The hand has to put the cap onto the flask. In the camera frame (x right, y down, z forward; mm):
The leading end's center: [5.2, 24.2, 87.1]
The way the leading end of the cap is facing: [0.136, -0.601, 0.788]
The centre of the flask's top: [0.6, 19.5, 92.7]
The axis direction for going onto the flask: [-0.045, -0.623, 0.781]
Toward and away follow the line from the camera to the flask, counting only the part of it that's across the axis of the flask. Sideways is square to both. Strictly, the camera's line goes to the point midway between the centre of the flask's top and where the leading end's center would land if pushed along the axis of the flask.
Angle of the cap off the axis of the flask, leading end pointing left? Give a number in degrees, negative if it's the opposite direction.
-10.3
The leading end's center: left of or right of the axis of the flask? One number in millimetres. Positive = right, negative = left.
4
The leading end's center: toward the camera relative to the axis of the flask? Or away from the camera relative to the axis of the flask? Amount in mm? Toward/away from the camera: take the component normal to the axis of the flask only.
Away, 1 mm
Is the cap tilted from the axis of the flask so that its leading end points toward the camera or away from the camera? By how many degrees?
Away, 2.1 degrees
